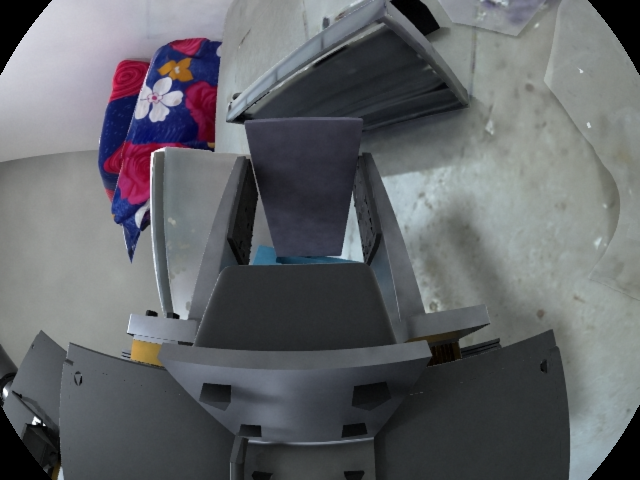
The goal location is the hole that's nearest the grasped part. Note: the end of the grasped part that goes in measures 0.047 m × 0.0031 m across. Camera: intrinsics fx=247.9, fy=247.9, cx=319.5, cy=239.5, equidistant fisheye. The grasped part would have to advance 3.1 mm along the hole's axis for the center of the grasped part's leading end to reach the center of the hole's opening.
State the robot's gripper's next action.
Roll the grasped part 12° clockwise, as seen from its tail end. Shift the grasped part 5.2 mm nearer to the camera. Then push it straight in.
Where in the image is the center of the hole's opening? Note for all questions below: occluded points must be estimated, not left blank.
x=311, y=263
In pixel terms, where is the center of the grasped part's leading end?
x=308, y=255
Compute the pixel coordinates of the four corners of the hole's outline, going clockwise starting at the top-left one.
x=278, y=252, x=348, y=264, x=346, y=274, x=275, y=262
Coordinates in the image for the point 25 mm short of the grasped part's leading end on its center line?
x=307, y=235
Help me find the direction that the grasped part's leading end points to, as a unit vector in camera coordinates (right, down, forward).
[-0.02, 0.54, 0.84]
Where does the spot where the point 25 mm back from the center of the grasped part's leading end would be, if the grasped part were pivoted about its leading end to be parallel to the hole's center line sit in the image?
x=307, y=236
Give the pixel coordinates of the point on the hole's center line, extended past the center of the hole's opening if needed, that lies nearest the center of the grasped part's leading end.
x=311, y=261
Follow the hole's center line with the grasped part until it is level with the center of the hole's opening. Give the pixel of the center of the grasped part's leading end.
x=308, y=257
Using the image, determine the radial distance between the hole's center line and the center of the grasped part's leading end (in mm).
5.5
